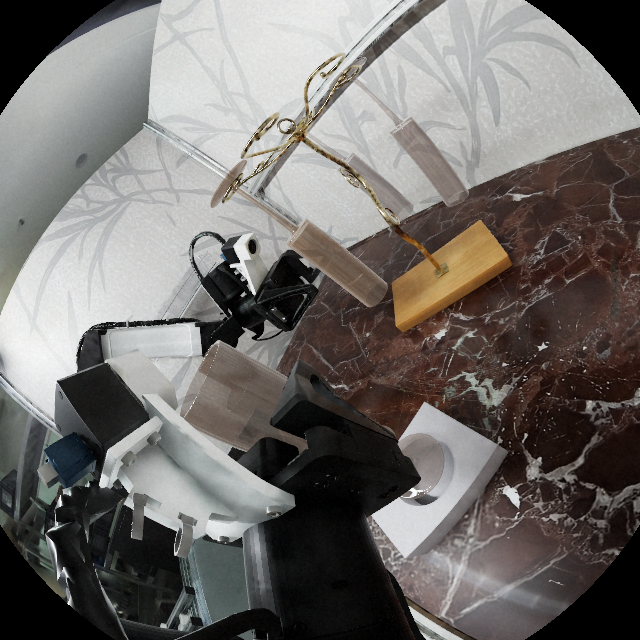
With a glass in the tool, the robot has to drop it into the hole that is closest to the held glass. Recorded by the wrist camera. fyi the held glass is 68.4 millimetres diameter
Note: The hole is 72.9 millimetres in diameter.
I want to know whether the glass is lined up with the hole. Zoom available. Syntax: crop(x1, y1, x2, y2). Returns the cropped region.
crop(180, 210, 540, 570)
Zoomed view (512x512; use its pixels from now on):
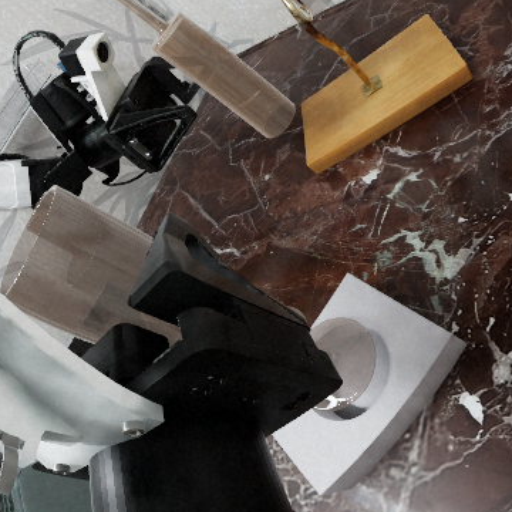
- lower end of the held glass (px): (332, 364)
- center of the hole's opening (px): (343, 371)
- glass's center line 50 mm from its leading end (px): (289, 351)
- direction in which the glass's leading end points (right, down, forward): [0.76, 0.52, 0.40]
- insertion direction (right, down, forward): [0.76, 0.52, 0.38]
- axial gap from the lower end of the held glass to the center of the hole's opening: 9.5 mm
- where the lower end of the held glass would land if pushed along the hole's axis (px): (339, 366)
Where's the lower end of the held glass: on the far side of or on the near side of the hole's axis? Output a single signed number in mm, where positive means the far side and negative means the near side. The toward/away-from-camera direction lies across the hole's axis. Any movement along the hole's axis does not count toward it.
+4.9
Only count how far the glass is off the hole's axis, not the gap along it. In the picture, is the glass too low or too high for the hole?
It's too high in the picture.
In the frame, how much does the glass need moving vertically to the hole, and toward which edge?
3.0 mm, toward the bottom edge
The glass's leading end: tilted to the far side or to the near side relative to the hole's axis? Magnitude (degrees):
far side, 1°
